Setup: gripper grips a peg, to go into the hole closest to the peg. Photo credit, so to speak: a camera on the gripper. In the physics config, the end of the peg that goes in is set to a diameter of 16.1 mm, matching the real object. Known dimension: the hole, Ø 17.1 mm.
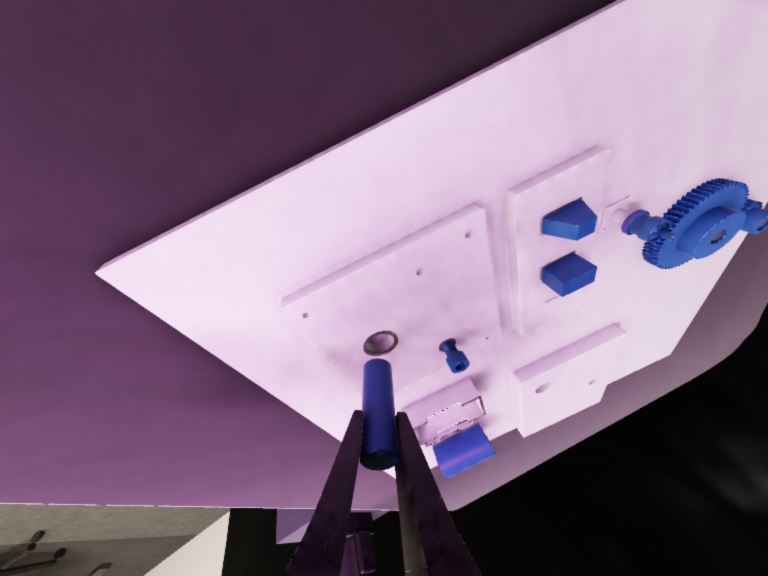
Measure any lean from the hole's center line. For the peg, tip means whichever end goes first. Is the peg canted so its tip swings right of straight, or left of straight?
Right
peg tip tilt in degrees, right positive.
12
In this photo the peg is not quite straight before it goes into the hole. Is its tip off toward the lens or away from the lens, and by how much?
Away from the lens, 9°
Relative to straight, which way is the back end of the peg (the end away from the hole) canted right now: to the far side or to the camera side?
Camera side
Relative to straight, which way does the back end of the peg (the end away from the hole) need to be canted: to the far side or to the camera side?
Far side
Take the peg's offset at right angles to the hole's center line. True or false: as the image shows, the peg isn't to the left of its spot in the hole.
False
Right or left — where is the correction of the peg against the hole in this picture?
Right
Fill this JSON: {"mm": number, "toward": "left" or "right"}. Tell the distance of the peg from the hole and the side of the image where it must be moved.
{"mm": 6.2, "toward": "right"}
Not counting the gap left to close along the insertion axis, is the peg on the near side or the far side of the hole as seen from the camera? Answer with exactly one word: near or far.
far
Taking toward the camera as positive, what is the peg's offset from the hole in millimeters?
-2.0 mm
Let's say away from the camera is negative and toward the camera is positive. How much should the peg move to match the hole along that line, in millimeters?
+2.0 mm
